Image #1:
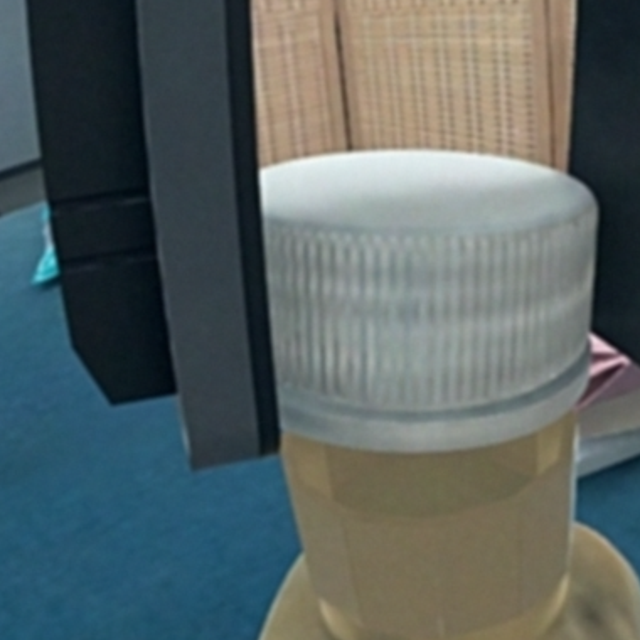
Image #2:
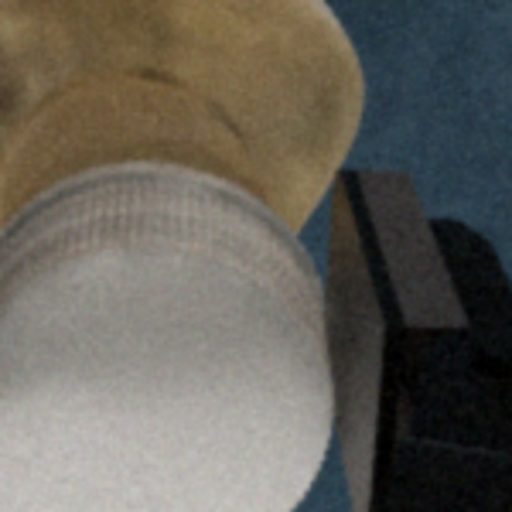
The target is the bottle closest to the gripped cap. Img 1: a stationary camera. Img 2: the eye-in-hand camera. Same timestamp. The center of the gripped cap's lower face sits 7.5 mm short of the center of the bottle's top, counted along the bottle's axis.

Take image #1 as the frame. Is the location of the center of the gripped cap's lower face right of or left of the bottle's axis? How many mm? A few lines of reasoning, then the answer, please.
Leading end at (409, 355), bottle at (427, 429)
Gap along the axis ≈ 7.5 mm
Pushed straight on, it lands at (415, 415)
Its miss has a component of 10.1 px left
Scale that way ≈ 9.24 px/mm
Offset = 10.1 / 9.24 = 1.1 mm
Answer: left, 1.1 mm
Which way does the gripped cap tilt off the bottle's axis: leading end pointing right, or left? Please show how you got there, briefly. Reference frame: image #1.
Leading end at (409, 355)
10 mm back along its center line: (410, 265)
If it were straight, that would be at (400, 267)
The difference has a component of 9.9 px right
At about 10.04 px/mm, that's 9.9 / 10.04 = 1.0 mm
Its tail end leans asin(1.0 / 10) = 6° that way, so its leading end points left
Answer: left
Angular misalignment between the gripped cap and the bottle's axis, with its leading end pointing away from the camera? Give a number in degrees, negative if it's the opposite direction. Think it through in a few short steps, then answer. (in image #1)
If it were straight, the gripped cap would be seen about 62° from end-on
It's seen about 64° from end-on
Its tail end leans 64 - 62 = 2° farther from the camera, so its leading end points closer to the camera
Answer: -2
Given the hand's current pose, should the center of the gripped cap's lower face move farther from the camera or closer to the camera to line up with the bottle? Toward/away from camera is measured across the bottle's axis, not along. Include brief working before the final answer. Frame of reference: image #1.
Image #1: leading end at (409, 355), bottle at (427, 429)
Image #2: leading end at (146, 328), bottle at (141, 271)
Let g be the gap along the axis, d the offset away from image #1's camera, and s the offset to the right in image #1
s ≈ -1.1 mm
In image #1 it looks 7.9 mm out along the axis: 0.83 g + 0.55 d = 7.9
In image #2 it looks -0.6 mm across the axis (right is positive): -0.52 d - 0.86 s = -0.6
Solving: g = 7.5 mm, d = 3.0 mm
Answer: closer
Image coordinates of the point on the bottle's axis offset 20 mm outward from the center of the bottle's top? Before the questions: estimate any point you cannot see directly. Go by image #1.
(410, 252)
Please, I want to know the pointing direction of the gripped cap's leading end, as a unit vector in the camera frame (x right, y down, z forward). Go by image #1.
[0.00, 0.90, 0.44]
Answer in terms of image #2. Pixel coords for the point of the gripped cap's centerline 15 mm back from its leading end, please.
(143, 398)
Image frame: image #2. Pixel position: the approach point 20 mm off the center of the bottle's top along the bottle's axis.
(157, 357)
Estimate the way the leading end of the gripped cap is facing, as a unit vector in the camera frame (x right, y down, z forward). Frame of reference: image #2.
[0.02, -0.33, 0.95]
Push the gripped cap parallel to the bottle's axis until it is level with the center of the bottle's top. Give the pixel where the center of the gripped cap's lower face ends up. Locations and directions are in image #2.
(140, 297)
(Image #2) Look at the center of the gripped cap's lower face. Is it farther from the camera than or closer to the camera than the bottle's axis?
farther
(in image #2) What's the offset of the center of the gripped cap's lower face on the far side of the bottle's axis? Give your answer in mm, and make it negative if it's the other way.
3.1
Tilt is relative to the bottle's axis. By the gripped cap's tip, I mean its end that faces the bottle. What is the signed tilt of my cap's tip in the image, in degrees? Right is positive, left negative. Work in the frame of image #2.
6°
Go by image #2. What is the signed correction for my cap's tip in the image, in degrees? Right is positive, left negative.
-6°
